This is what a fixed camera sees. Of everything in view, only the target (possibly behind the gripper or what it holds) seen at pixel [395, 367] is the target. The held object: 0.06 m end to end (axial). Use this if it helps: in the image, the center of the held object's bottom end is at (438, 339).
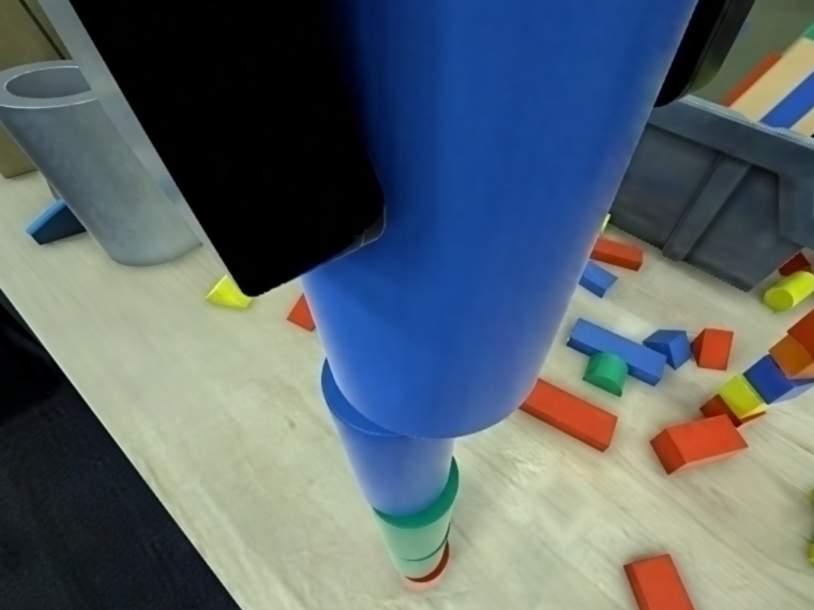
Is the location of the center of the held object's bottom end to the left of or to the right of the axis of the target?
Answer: Right
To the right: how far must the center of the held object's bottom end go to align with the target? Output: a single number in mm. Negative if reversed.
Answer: -7.1
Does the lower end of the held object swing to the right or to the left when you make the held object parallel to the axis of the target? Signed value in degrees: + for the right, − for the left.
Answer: -1.4
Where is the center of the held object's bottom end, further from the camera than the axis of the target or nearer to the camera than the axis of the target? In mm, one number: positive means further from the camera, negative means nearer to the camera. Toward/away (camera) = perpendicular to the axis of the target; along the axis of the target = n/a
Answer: -11.1
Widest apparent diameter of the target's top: 147 px
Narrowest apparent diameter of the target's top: 123 px
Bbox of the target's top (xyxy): [321, 312, 466, 435]
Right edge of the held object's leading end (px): (539, 337)
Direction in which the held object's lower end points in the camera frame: [-0.08, 0.64, 0.77]
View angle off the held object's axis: 36.4 deg
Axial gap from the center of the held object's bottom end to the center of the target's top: 24.7 mm
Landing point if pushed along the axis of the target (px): (432, 416)
